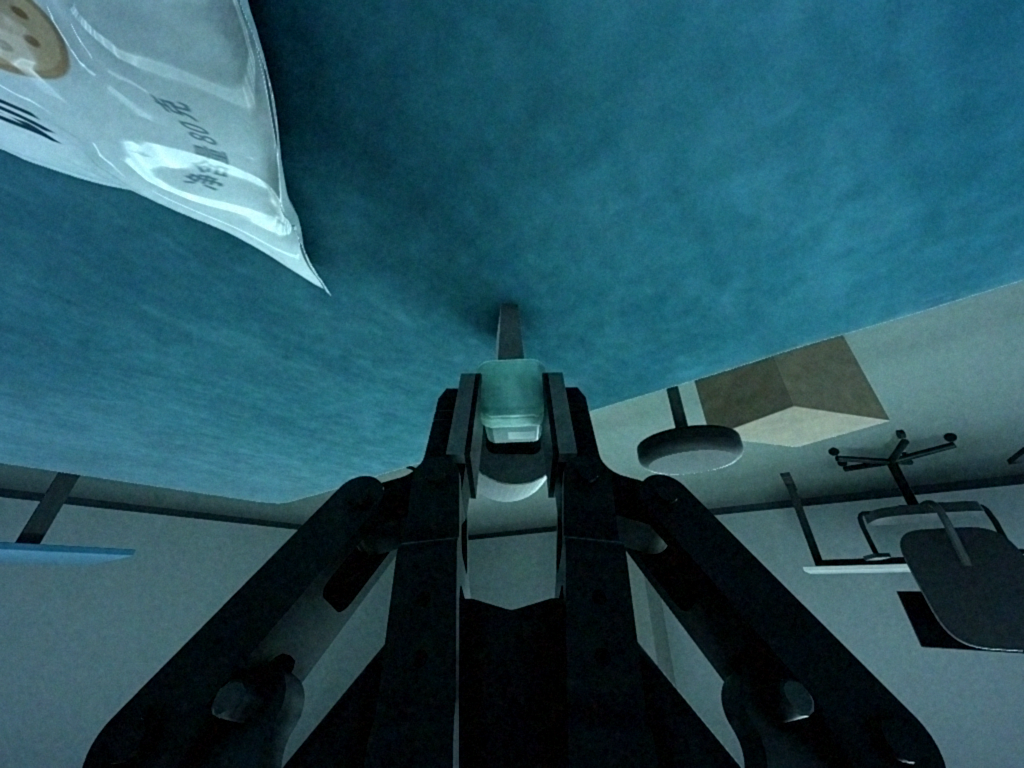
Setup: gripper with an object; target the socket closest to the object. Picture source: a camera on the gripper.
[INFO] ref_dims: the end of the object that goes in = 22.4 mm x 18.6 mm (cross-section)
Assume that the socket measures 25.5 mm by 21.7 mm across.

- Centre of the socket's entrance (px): (513, 431)
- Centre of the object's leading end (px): (513, 422)
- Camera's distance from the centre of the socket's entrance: 17.3 cm
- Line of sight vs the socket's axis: 23°
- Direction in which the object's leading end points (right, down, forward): [0.03, 0.50, 0.87]
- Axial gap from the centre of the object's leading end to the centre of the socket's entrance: 1.68 cm
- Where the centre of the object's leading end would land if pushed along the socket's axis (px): (509, 436)
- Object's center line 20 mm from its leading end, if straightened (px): (520, 401)
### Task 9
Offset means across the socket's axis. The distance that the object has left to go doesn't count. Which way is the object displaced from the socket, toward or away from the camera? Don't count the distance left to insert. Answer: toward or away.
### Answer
toward
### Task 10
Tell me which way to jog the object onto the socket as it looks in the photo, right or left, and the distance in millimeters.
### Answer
Right, 1.1 millimeters
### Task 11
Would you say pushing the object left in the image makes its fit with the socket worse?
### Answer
Yes
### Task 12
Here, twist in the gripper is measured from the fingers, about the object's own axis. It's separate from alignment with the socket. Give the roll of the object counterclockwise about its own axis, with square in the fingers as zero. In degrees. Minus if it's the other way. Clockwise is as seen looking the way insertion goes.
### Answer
2
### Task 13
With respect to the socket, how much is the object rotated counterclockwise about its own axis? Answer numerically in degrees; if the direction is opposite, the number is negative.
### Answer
0
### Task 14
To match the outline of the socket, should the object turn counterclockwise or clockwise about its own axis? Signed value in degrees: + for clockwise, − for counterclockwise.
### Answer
0
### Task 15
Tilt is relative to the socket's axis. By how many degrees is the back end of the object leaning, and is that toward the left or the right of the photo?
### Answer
8°, toward the left.
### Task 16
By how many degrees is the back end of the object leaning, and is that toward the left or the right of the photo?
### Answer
8°, toward the left.
